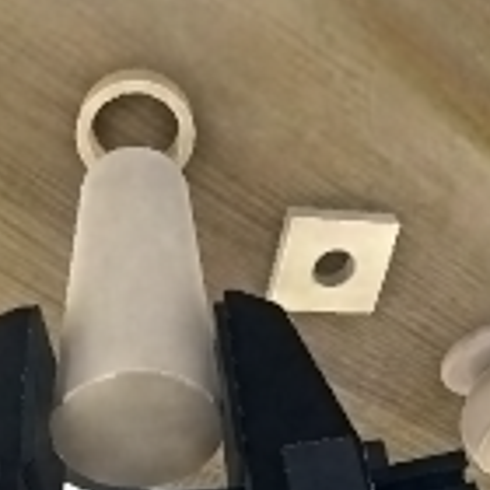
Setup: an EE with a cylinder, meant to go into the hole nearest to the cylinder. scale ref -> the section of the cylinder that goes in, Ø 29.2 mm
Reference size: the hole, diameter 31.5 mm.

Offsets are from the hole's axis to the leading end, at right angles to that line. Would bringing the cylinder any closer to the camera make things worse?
Yes
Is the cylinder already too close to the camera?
Yes
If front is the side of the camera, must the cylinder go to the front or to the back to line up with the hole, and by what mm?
To the back, 4.0 mm.
